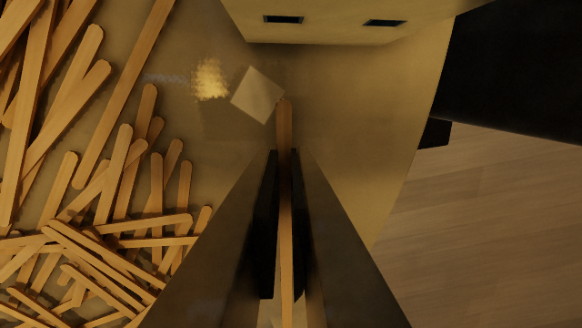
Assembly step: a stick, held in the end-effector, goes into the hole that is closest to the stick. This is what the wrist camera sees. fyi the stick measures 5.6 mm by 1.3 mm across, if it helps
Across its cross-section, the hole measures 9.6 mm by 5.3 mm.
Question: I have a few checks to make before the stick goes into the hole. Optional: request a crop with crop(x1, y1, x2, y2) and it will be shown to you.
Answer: crop(170, 0, 430, 260)
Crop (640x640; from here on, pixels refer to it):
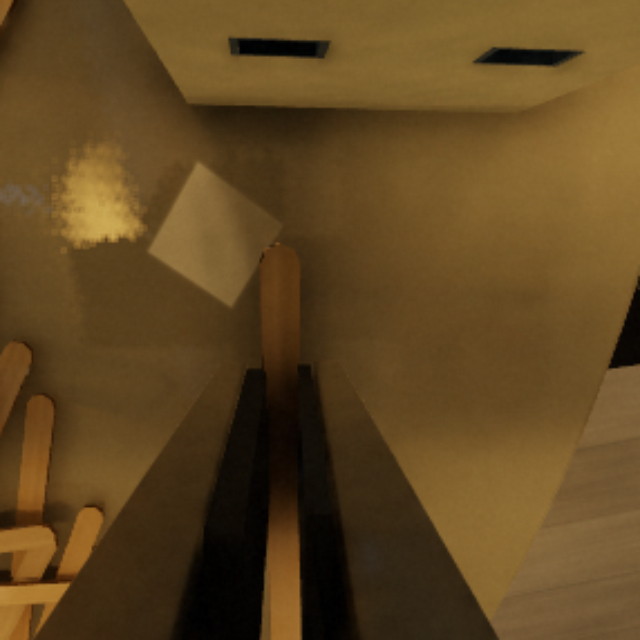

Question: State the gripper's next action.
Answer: Turn the stick 8.5 degrees anticlockwise, as seen from its back end. Then push it straight in.

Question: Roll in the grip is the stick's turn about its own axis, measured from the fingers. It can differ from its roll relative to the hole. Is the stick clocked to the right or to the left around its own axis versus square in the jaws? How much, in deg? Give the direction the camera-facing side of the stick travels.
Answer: 11.9 degrees right

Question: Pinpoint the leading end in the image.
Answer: x=279, y=242

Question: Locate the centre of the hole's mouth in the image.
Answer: x=278, y=48

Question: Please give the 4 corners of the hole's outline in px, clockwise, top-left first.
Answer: x=237, y=39, x=321, y=42, x=316, y=56, x=239, y=53

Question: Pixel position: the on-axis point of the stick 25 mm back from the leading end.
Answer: x=281, y=411

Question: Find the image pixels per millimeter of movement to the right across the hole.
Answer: 8.4

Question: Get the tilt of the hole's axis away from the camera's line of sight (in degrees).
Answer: 74.8

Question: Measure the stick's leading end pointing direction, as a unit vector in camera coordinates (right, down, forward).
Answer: [0.00, -0.93, -0.38]

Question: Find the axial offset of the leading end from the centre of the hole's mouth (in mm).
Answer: 21.9

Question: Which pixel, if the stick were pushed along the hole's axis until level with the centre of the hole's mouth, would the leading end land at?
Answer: x=278, y=49

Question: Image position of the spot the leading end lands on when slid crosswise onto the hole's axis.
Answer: x=279, y=242
